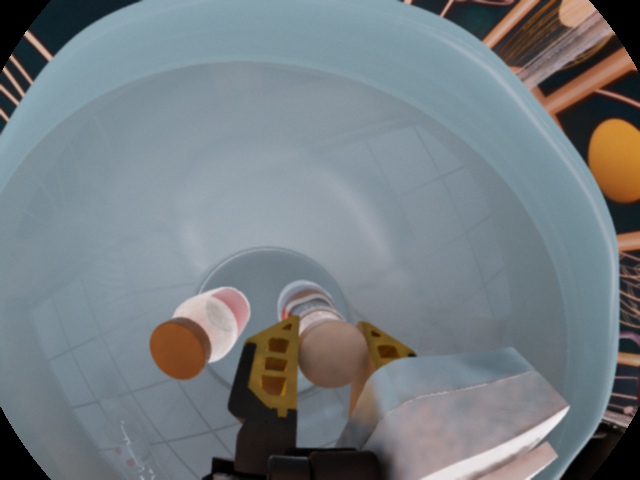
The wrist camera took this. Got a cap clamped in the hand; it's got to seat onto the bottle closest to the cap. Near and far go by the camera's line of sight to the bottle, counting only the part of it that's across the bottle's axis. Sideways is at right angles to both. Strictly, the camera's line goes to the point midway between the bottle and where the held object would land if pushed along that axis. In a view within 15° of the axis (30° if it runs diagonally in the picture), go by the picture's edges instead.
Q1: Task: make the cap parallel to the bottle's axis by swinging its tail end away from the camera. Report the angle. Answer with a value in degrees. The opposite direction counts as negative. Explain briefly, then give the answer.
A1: If it were straight, the cap would be seen about 22° from end-on
It's seen about 16° from end-on
Its tail end leans 22 - 16 = 6° toward the camera, so its leading end points away from the camera
Answer: 6
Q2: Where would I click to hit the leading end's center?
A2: (329, 350)
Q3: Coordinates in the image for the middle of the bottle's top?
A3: (323, 341)
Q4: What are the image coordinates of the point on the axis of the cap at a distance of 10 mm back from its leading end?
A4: (332, 354)
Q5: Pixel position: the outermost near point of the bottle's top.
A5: (310, 318)
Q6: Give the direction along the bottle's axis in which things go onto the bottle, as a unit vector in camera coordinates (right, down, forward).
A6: [-0.15, 0.10, 0.98]
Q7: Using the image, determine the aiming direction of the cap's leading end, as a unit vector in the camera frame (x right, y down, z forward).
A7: [-0.15, 0.23, 0.96]
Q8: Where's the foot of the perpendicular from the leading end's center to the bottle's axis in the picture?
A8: (329, 351)
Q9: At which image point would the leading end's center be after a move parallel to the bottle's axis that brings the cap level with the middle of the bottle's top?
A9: (323, 341)
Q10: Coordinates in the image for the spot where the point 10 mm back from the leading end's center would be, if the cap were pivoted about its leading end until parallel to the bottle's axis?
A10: (333, 356)
